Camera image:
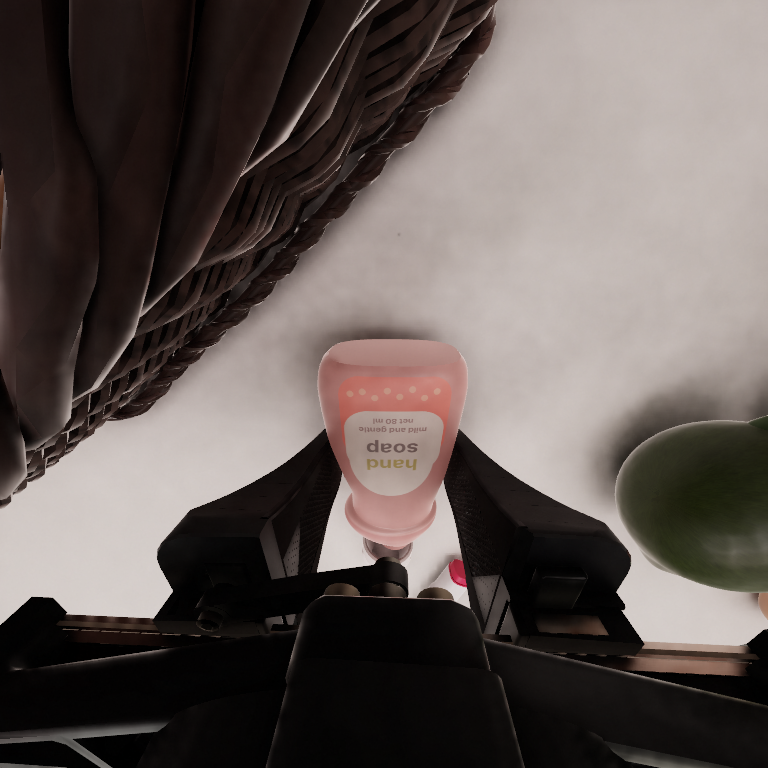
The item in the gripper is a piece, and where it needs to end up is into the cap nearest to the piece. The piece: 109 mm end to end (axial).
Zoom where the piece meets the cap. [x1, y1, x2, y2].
[280, 410, 490, 620]
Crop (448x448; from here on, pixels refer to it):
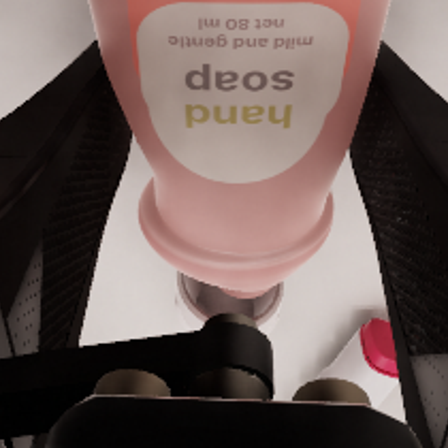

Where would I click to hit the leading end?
x=244, y=260

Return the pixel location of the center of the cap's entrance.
x=230, y=274

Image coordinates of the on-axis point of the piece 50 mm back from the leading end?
x=250, y=127

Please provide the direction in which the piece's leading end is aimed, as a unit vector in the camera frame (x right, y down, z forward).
[-0.01, 0.87, 0.48]

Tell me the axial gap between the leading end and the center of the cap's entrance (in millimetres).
3.4 mm

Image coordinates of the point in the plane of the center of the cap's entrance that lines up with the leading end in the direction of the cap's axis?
x=242, y=270

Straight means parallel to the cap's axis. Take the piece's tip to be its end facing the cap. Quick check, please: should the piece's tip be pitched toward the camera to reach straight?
Yes

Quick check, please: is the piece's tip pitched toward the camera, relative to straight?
No

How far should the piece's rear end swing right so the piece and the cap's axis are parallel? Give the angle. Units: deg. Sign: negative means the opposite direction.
4

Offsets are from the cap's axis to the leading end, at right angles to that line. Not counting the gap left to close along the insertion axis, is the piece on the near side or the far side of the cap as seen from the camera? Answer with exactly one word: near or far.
far
